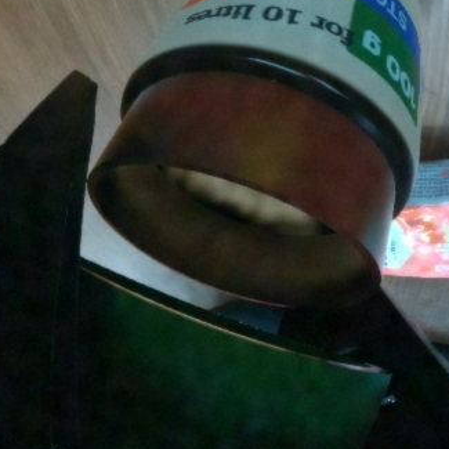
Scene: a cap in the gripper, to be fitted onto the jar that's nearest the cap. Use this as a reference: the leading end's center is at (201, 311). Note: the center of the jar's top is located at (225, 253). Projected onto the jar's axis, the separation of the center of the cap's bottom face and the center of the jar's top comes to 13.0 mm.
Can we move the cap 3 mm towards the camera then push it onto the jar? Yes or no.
No. That move goes the wrong way. Swing the cap's tail end 13° towards the camera, pivoting on its leading end. Shift the cap 3 mm away from the camera. Then guide it straight on.
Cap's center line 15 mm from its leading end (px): (170, 387)
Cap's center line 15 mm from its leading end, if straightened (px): (169, 389)
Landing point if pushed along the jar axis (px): (225, 247)
